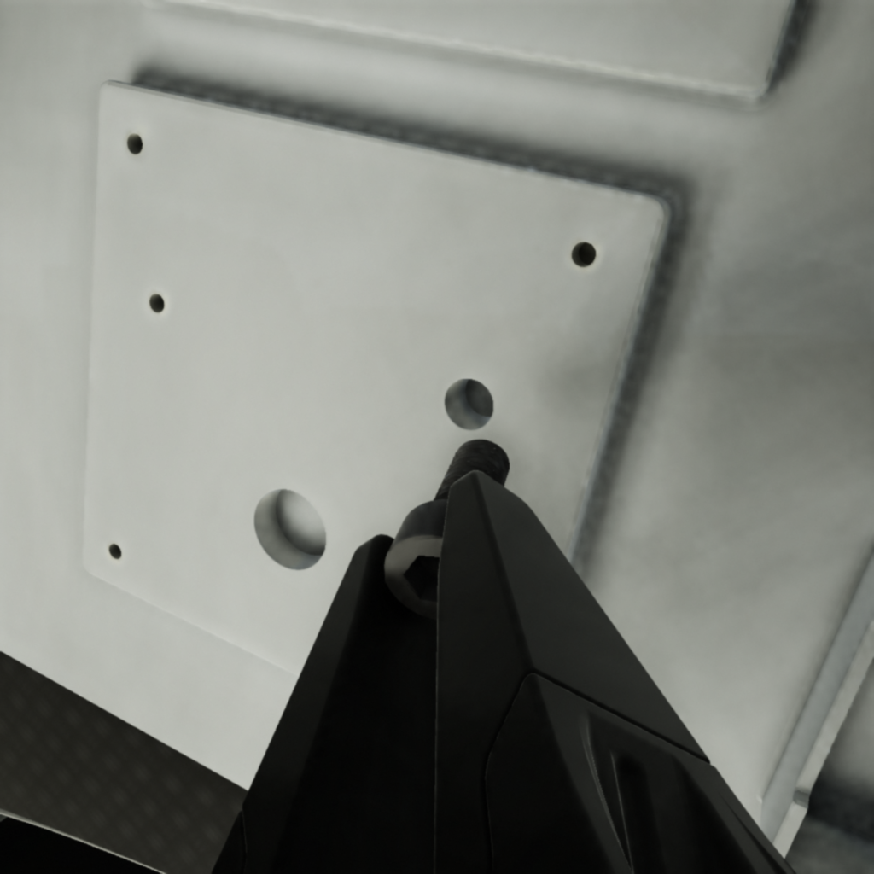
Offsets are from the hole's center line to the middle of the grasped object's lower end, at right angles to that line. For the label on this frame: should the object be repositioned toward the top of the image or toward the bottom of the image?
Top
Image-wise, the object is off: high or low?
Low
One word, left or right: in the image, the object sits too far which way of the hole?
right
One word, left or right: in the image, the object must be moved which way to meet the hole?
left
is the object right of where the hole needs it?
yes
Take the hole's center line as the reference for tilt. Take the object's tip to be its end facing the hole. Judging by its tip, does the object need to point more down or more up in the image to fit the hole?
down
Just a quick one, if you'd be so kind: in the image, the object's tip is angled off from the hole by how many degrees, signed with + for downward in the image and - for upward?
-13°
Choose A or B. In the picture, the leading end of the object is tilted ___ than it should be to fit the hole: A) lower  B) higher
B
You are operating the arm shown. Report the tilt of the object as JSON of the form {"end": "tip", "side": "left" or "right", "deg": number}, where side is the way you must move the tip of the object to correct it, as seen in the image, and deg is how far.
{"end": "tip", "side": "right", "deg": 9}
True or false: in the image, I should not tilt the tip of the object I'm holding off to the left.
True
